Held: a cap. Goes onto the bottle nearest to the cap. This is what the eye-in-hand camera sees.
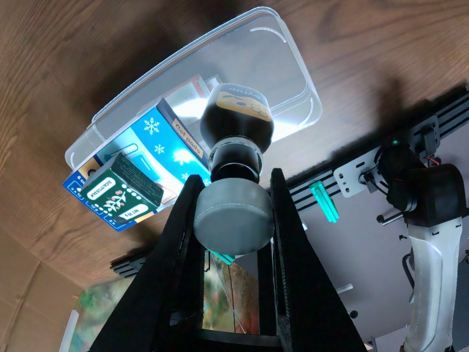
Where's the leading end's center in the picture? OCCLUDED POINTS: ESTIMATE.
(234, 207)
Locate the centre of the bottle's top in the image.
(234, 180)
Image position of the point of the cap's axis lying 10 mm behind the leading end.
(233, 226)
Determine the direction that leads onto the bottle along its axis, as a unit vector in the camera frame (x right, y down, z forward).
[0.03, -0.61, 0.79]
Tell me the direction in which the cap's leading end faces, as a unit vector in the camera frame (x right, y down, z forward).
[0.01, -0.59, 0.80]
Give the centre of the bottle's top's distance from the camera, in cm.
12.0 cm
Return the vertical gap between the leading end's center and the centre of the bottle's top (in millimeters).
24.4 mm
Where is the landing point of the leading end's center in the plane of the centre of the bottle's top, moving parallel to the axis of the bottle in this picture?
(235, 171)
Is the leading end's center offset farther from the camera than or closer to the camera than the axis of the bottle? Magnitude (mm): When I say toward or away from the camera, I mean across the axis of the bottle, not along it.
Closer, 5.2 mm
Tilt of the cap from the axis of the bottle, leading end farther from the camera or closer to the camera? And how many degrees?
Farther, 1.0°
